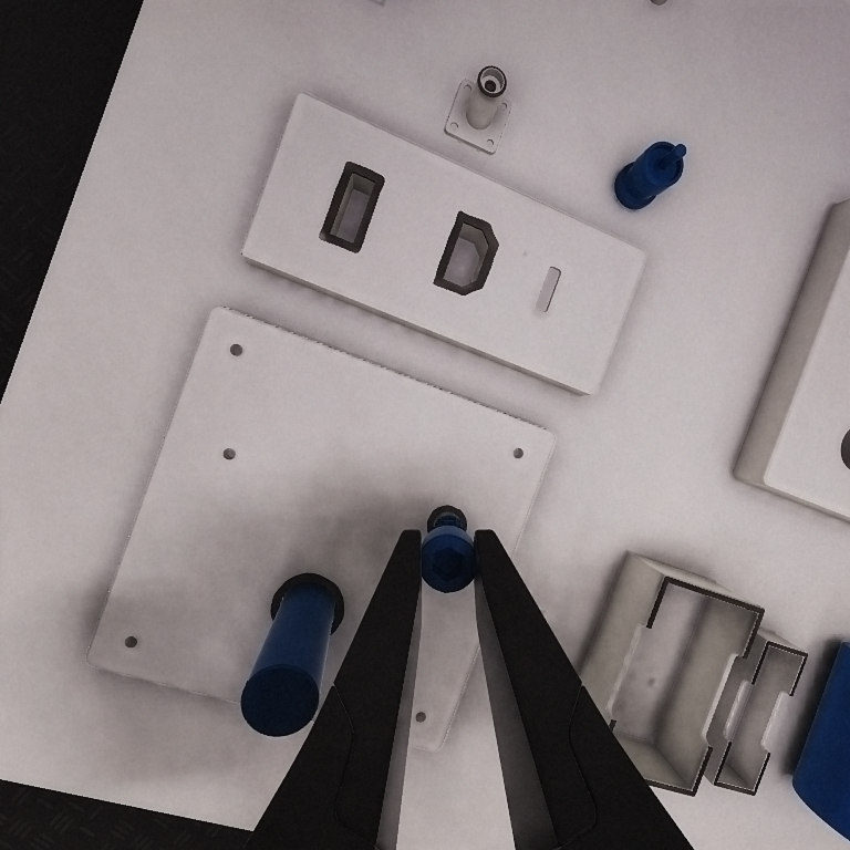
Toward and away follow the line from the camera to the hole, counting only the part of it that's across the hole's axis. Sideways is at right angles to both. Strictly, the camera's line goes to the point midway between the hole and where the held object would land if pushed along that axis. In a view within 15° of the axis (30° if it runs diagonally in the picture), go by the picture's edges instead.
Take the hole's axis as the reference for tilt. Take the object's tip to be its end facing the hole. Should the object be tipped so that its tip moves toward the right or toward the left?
Its tip should move toward the left.
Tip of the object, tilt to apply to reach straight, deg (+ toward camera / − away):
8°
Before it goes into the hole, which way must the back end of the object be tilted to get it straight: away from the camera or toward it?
The back end must be tilted 8° away from the camera.
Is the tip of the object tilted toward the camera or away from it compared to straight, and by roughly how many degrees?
Away from the camera, 8°
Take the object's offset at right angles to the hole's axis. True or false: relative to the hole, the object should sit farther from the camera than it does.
True
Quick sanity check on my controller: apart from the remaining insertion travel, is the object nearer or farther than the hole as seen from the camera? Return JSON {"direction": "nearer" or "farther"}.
{"direction": "nearer"}
